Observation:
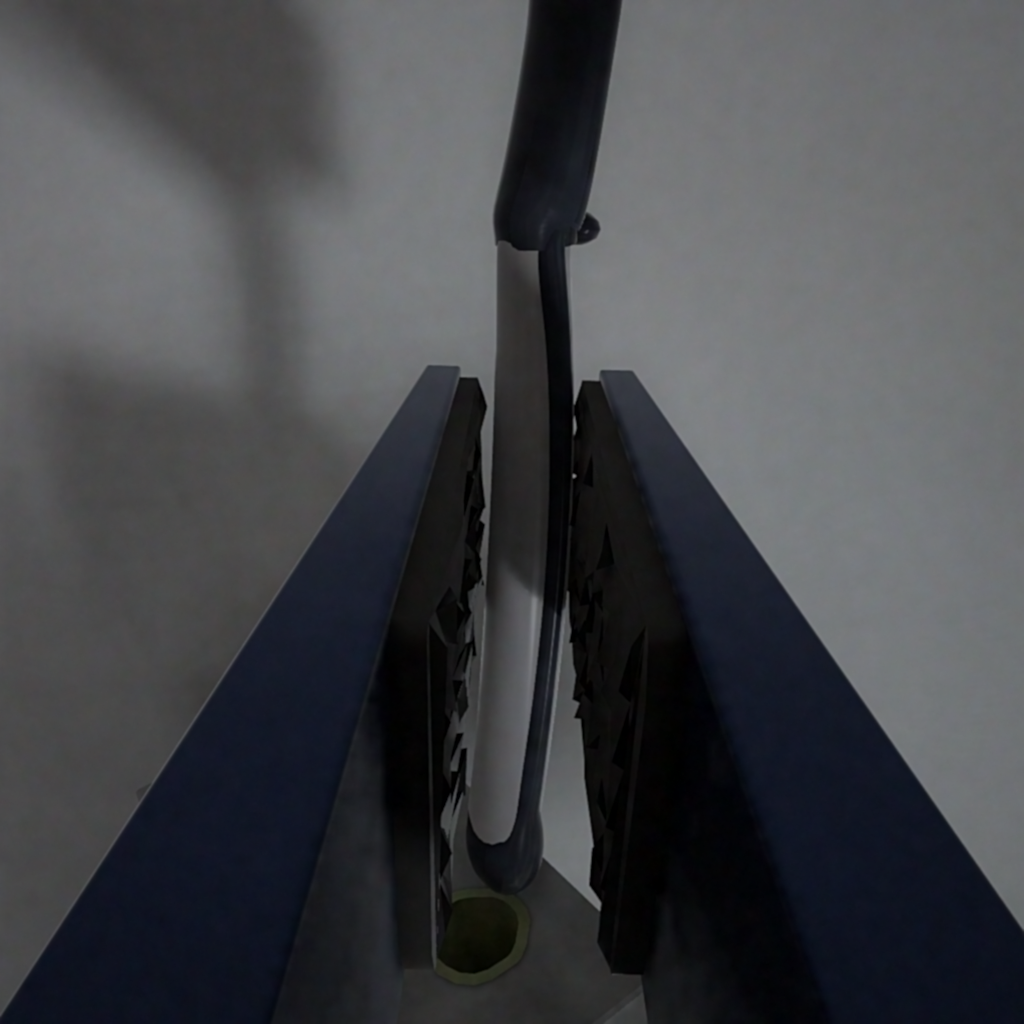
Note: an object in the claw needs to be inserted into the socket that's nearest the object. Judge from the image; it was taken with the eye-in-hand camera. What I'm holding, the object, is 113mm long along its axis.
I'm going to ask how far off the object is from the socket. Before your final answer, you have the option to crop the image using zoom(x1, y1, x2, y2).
zoom(290, 534, 780, 1024)
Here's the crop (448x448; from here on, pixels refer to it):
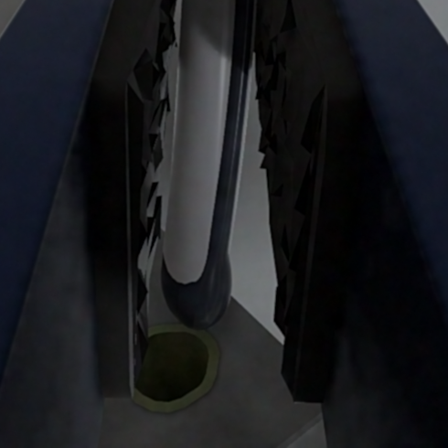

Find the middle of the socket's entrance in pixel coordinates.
[168, 364]

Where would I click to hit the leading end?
[194, 308]

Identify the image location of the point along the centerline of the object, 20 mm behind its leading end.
[200, 201]

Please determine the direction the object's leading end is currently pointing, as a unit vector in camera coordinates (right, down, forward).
[-0.05, 0.91, 0.41]

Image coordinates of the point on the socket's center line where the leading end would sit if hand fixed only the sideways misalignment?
[159, 326]

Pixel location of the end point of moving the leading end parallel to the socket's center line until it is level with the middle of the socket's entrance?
[202, 346]

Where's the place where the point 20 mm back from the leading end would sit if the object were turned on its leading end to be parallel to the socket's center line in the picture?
[170, 194]

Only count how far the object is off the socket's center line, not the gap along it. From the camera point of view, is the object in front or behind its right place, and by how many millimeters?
Behind, 1.5 mm

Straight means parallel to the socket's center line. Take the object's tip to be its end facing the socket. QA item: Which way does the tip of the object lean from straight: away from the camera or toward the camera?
The tip leans 7.1° away from the camera.

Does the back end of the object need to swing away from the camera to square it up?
Yes

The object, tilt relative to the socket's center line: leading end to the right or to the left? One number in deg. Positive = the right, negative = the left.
-10.7

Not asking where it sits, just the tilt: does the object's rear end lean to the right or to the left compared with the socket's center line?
right

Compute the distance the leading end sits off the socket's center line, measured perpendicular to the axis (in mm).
5.7
